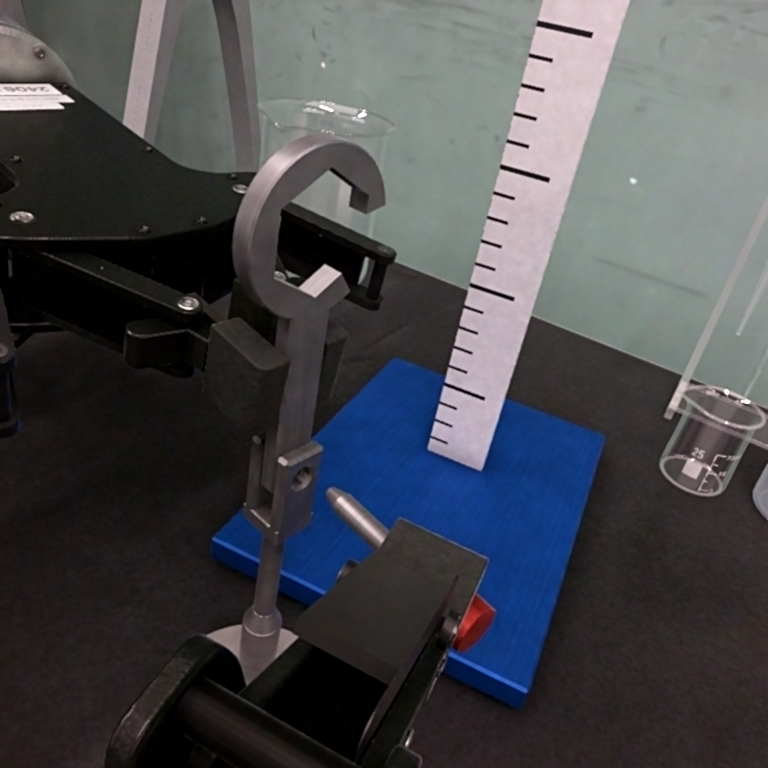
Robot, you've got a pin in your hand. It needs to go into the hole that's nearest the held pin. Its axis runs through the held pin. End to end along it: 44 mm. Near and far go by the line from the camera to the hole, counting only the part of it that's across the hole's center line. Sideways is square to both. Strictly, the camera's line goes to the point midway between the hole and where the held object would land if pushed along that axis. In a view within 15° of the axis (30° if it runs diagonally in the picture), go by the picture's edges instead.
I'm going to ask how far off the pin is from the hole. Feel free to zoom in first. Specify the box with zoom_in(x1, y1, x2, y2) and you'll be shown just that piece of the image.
zoom_in(250, 370, 430, 550)
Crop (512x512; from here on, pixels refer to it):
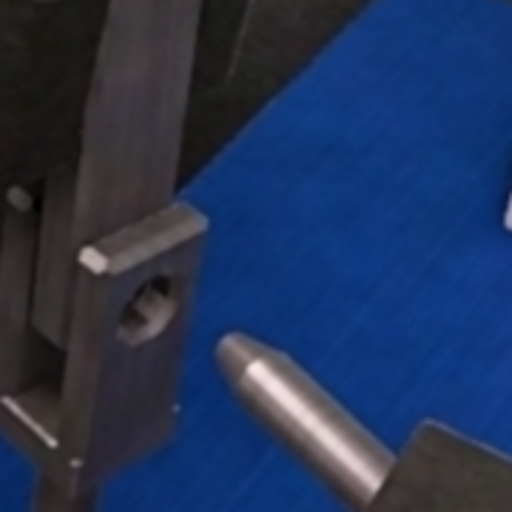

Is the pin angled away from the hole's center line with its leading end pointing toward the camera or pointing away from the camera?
away

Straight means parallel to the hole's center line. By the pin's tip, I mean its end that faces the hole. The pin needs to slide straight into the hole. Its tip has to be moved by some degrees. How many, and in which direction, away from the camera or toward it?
2 degrees, toward the camera.

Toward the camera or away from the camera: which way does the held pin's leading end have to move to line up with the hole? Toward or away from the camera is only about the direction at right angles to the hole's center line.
away

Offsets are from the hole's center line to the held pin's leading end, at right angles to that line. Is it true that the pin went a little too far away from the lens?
No

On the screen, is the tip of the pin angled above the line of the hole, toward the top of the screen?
Yes

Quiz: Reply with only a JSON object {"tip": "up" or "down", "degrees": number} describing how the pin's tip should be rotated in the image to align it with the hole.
{"tip": "down", "degrees": 3}

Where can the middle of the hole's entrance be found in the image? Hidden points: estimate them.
(150, 306)

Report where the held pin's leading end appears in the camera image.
(226, 344)

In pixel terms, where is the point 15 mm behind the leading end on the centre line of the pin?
(354, 467)

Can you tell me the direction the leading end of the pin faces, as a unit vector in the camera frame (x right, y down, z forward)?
[-0.67, -0.51, 0.54]

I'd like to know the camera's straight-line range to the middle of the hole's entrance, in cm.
16.6 cm

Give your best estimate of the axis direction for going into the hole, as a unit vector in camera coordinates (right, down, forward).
[-0.72, -0.49, 0.50]

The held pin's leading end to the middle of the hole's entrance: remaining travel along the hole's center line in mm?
11.2 mm

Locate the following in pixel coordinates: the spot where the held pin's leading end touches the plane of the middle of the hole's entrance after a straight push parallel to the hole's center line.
(131, 265)
